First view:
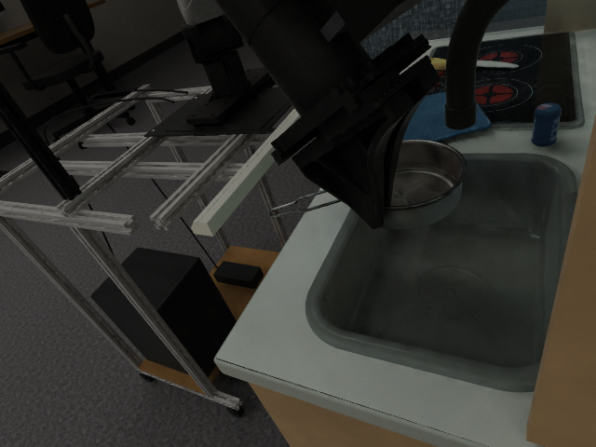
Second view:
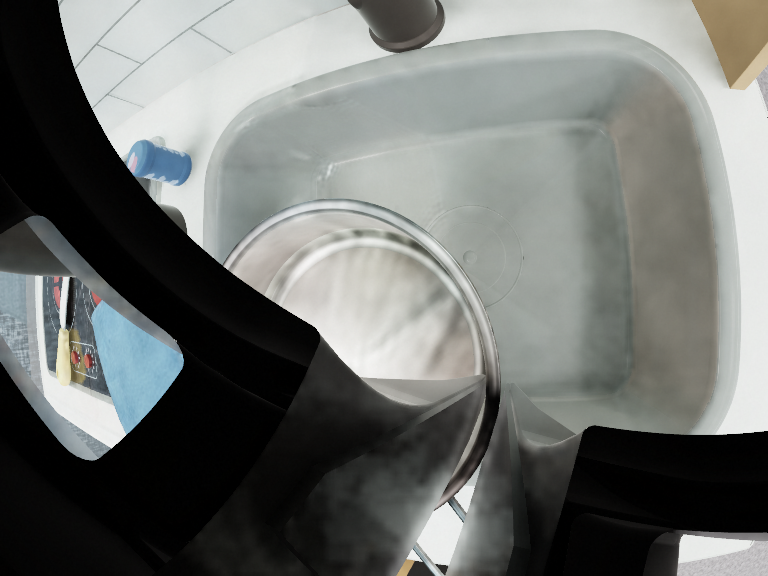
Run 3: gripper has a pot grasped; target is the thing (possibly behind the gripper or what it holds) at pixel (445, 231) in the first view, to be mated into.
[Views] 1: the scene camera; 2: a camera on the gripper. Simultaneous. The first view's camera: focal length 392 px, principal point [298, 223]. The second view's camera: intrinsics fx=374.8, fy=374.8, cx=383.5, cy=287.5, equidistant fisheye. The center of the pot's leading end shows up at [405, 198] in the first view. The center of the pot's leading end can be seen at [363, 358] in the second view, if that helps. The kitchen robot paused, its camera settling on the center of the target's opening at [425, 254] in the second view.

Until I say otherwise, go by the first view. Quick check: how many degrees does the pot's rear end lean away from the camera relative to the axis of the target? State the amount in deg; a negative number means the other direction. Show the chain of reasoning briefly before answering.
If it were straight, the pot would be seen about 53° from end-on
It's seen about 53° from end-on
Its rear end leans 53 - 53 = 0°
=> 0
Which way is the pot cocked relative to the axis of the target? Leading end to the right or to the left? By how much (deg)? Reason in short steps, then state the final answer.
Leading end at [405, 198]
30 mm back along its center line: [402, 169]
If it were straight, that would be at [402, 169]
The difference has a component of 0.1 px to the left
At about 1.26 px/mm, that's 0.1 / 1.26 = 0.1 mm
Its rear end leans asin(0.1 / 30) = 0° that way
=> 0°
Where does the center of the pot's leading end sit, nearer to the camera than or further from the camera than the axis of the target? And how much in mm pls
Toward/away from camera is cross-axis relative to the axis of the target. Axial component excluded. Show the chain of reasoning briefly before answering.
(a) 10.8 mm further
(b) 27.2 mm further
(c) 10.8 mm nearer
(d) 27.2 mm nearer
The first view: leading end at [405, 198], target at [445, 231]
The second view: leading end at [363, 358], target at [425, 254]
Let g be the gap along the axis, d the offset away from the first view's camera, and s the offset to the right in the first view
s ≈ -30.5 mm
In the first view it looks 29.5 mm out along the axis: 0.74 g + 0.67 d + 0.04 s = 29.5
In the second view it looks 40.5 mm across the axis (down is positive): 0.57 d - 0.82 s = 40.5
Solving: g = 16.9 mm, d = 27.2 mm
=> b
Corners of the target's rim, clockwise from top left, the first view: [384, 156], [562, 157], [570, 383], [303, 322]
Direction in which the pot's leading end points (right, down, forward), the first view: [0.26, 0.76, 0.60]
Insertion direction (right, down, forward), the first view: [0.26, 0.75, 0.61]
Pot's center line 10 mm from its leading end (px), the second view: [349, 364]
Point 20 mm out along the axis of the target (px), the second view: [407, 249]
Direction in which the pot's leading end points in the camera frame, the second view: [0.39, 0.00, 0.92]
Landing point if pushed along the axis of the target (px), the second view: [382, 351]
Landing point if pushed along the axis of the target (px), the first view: [407, 213]
